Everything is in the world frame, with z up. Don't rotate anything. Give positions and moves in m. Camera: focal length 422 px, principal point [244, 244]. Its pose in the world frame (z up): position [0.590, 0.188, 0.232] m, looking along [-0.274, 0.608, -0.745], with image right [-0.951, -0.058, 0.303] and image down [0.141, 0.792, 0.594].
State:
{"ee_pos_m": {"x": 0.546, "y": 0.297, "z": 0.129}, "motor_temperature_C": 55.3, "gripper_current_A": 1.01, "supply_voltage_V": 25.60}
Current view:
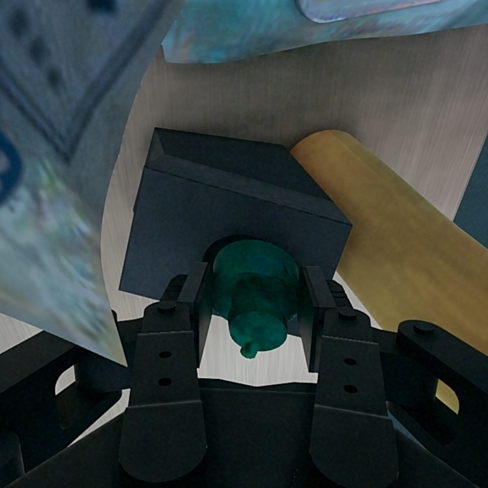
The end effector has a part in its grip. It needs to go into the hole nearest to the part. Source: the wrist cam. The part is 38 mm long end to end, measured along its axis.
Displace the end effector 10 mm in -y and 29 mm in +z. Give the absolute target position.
{"x": 0.546, "y": 0.287, "z": 0.158}

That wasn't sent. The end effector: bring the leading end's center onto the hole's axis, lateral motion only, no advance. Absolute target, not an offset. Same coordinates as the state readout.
{"x": 0.550, "y": 0.300, "z": 0.129}
